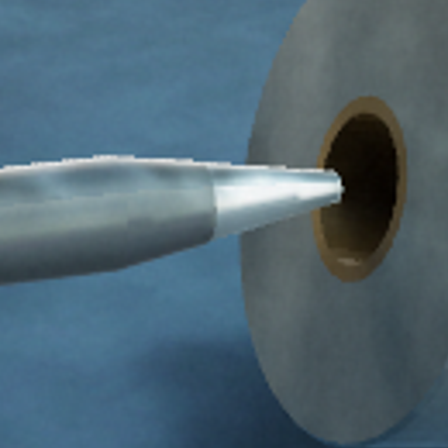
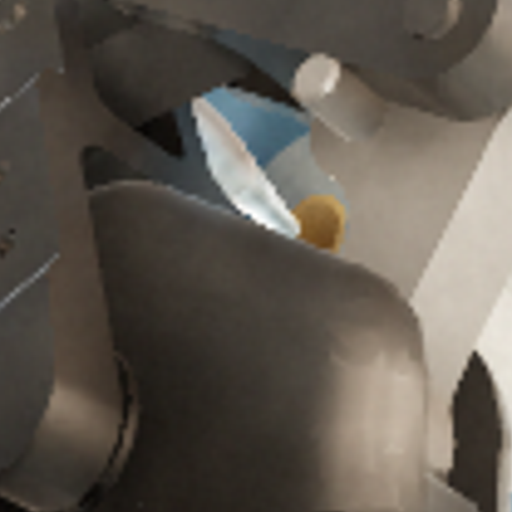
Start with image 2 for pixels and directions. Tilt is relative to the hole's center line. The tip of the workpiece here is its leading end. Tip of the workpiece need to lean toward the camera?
No

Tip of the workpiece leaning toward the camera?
Yes

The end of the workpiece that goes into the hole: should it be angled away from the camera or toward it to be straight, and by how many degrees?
Away from the camera, 11°

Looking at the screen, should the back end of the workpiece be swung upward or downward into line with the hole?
downward
